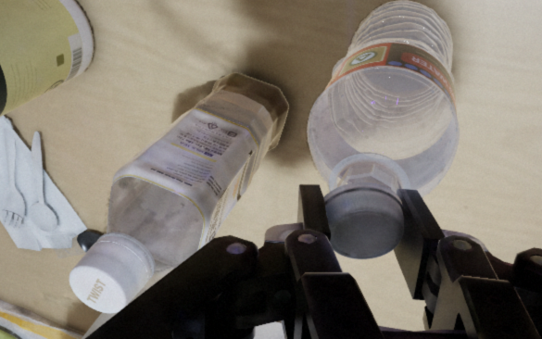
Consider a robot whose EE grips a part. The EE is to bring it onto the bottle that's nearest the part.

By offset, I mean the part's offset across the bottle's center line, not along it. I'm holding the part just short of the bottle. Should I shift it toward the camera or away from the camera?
I should shift it away from the camera.
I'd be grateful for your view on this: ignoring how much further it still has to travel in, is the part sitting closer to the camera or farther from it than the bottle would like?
closer
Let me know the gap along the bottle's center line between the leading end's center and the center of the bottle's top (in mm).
11 mm
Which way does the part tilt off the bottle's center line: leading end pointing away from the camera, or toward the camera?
toward
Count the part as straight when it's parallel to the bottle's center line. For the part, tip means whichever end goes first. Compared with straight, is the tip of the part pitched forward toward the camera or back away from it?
The tip is pitched forward toward the camera.
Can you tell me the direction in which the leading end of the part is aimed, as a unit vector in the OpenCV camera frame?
[0.01, -0.63, 0.78]
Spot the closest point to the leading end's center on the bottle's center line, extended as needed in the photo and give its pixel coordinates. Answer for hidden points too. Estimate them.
[362, 217]
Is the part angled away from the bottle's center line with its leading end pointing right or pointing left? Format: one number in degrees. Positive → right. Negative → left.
-15
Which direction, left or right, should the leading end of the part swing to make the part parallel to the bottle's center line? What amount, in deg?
right, 15°
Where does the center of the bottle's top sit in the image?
[366, 200]
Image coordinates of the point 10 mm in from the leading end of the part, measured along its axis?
[362, 232]
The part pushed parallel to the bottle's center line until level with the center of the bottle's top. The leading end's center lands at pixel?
[363, 195]
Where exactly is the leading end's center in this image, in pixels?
[359, 212]
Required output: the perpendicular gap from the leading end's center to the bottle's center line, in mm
2 mm
